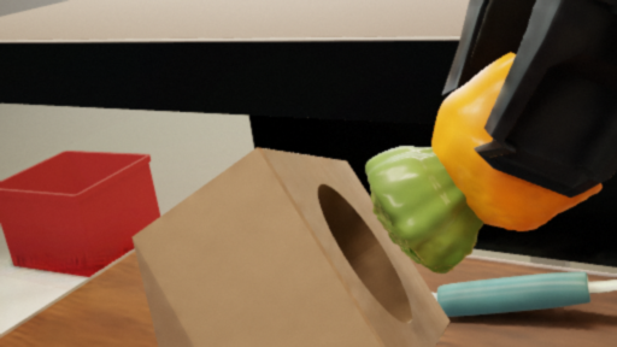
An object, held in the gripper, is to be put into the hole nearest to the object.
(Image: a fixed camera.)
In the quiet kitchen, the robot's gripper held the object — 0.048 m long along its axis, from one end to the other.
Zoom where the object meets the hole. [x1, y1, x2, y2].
[210, 77, 480, 347]
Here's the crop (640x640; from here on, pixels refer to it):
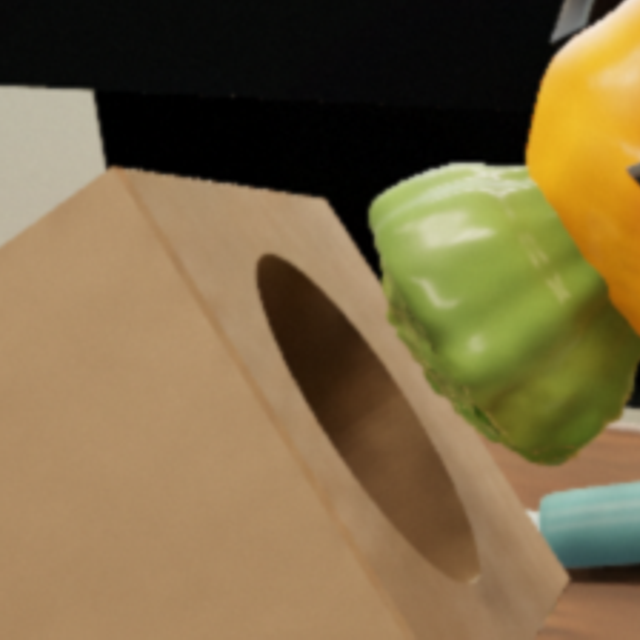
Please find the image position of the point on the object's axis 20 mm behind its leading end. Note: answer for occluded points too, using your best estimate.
(588, 253)
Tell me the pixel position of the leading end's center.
(416, 357)
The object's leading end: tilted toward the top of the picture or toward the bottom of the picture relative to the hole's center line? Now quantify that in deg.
Up, 1.7°
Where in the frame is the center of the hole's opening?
(370, 415)
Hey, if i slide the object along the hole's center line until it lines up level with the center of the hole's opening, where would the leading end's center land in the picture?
(365, 390)
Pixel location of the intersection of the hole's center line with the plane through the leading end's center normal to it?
(422, 381)
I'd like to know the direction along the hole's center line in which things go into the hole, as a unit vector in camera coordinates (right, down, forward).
[-0.80, 0.55, 0.23]
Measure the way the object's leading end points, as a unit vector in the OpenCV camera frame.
[-0.82, 0.53, 0.21]
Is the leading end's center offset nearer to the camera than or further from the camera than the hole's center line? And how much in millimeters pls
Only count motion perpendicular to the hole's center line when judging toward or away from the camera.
Further, 4.1 mm
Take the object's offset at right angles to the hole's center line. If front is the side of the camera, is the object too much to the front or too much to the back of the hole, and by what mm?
Too much to the back, 4.1 mm.
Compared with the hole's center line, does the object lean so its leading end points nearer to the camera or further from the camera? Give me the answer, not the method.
Nearer
